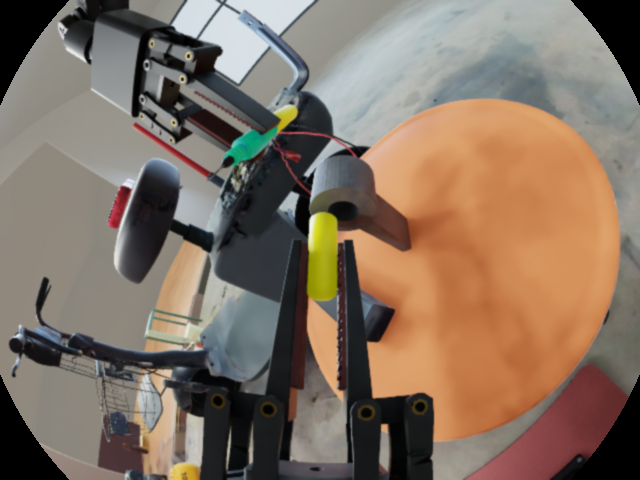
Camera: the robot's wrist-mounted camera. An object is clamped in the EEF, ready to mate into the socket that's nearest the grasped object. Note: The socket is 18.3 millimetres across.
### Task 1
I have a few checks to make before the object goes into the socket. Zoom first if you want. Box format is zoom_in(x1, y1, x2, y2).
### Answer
zoom_in(260, 160, 400, 300)
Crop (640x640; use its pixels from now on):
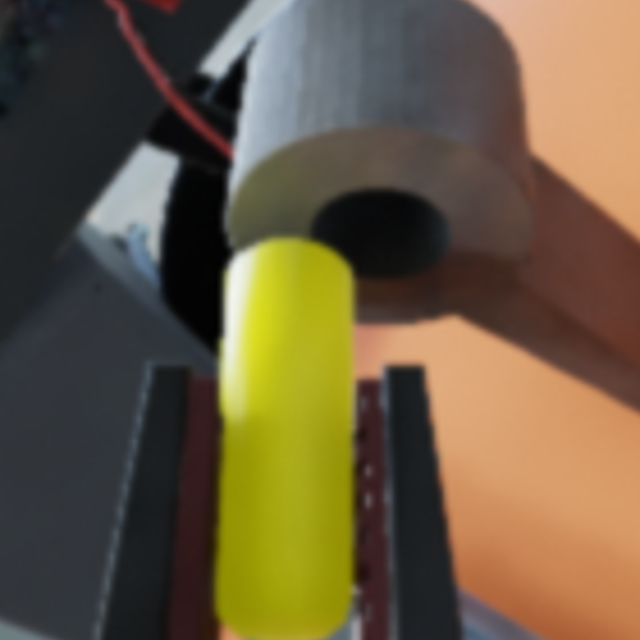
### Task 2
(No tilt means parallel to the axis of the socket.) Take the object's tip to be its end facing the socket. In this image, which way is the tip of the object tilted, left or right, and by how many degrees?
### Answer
Left, 3.4 degrees
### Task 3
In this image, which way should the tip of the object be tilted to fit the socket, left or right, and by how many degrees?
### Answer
Right, 3.4 degrees
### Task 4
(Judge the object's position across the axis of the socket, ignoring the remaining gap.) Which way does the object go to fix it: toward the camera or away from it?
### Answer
Toward the camera, 5.7 mm.
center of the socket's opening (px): (380, 236)
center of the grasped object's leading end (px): (289, 276)
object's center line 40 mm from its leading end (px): (283, 558)
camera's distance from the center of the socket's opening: 14.2 cm
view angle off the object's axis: 52.2°
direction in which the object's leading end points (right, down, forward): [0.03, -0.84, 0.55]
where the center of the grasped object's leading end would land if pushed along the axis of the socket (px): (291, 257)
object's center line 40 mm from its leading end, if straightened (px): (262, 556)
